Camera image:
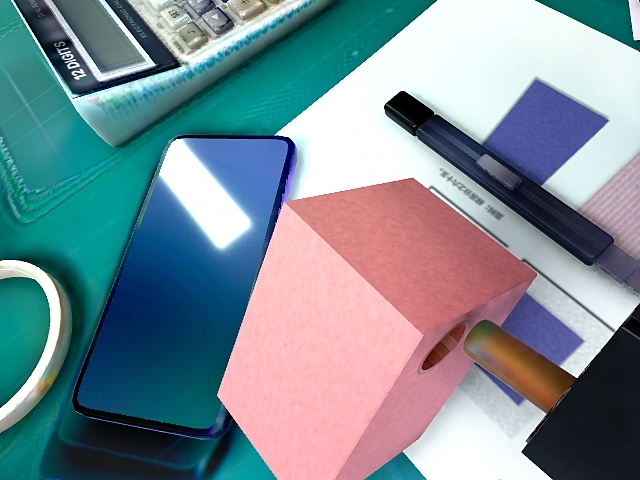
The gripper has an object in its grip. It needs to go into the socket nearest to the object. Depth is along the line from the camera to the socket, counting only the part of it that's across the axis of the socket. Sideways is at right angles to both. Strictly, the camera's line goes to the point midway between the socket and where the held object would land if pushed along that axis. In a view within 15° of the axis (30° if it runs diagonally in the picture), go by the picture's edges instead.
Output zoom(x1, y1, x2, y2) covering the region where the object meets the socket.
zoom(390, 230, 580, 420)
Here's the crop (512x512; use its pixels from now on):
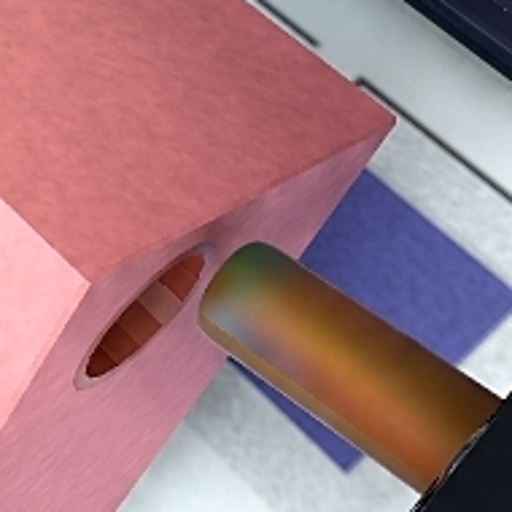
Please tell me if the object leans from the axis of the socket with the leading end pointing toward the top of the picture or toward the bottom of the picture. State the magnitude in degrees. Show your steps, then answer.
Leading end at (224, 281)
20 mm back along its center line: (407, 409)
If it were straight, that would be at (391, 431)
The difference has a component of 26.0 px toward the top of the picture
At about 11.01 px/mm, that's 26.0 / 11.01 = 2.4 mm
Its rear end leans asin(2.4 / 20) = 7° that way, so its leading end points toward the bottom of the picture
=> 7° down
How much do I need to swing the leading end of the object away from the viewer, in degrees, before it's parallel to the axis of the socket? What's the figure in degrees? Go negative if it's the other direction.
-5
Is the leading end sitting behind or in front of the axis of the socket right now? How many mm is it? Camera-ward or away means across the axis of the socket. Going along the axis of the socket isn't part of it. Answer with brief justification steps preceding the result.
Leading end at (224, 281), socket at (145, 317)
Gap along the axis ≈ 3.1 mm
Pushed straight in, it lands at (201, 259)
Its miss has a component of 0.9 px away from the viewer
Scale that way ≈ 2.32 px/mm
Offset = 0.9 / 2.32 = 0.4 mm
=> 0.4 mm behind
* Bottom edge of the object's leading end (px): (191, 325)
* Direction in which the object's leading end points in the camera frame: [-0.67, -0.48, 0.57]
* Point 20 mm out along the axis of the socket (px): (305, 468)
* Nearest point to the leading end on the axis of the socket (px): (168, 338)
